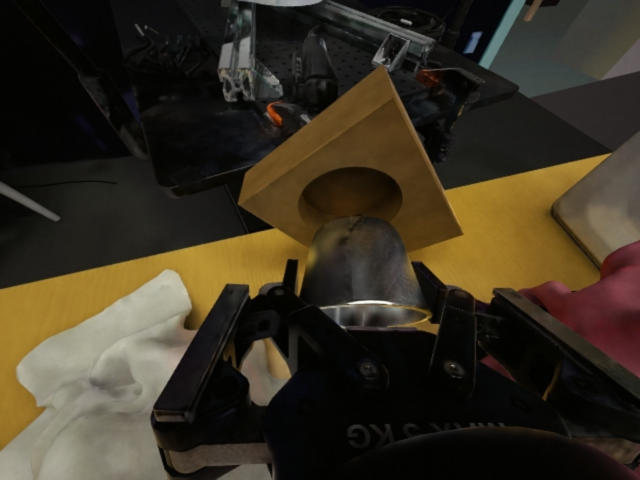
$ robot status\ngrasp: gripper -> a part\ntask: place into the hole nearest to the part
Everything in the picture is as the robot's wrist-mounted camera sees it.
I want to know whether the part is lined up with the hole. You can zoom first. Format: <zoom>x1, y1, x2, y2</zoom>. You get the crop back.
<zoom>210, 120, 500, 410</zoom>
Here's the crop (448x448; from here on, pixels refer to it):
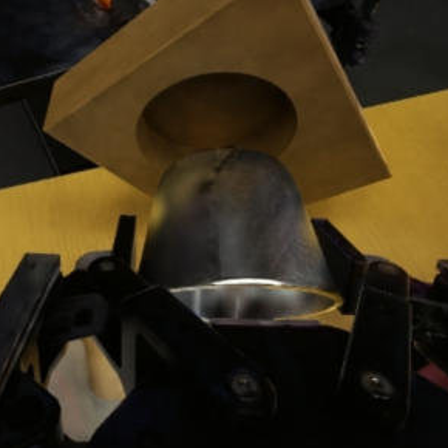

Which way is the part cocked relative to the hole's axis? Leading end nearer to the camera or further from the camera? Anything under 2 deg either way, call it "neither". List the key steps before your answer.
If it were straight, the part would be seen about 56° from end-on
It's seen about 62° from end-on
Its tail end leans 62 - 56 = 6° further from the camera, so its leading end points nearer to the camera
So: Nearer

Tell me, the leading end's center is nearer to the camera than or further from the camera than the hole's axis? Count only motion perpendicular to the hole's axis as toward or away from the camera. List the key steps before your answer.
Leading end at (223, 180), hole at (215, 136)
Gap along the axis ≈ 10.1 mm
Pushed straight in, it lands at (221, 162)
Its miss has a component of 26.9 px further from the camera
Scale that way ≈ 1.4 px/mm
Offset = 26.9 / 1.4 = 19.2 mm
So: Further

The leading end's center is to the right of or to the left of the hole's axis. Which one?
Right

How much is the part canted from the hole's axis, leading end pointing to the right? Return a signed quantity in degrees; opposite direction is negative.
2

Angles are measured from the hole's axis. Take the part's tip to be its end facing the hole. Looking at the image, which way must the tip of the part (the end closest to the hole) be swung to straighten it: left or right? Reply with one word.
left

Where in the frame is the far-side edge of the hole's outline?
(219, 180)

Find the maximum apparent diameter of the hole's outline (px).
162 px

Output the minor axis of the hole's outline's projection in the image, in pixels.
108 px

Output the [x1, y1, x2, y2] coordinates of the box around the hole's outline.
[135, 72, 297, 181]

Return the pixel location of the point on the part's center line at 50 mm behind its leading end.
(230, 292)

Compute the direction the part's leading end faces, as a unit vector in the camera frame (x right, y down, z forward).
[0.01, -0.89, 0.46]

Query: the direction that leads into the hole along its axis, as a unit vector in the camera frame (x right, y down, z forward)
[-0.01, -0.83, 0.56]

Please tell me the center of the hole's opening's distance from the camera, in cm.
15.9 cm

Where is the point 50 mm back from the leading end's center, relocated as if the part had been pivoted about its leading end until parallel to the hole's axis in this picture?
(234, 288)
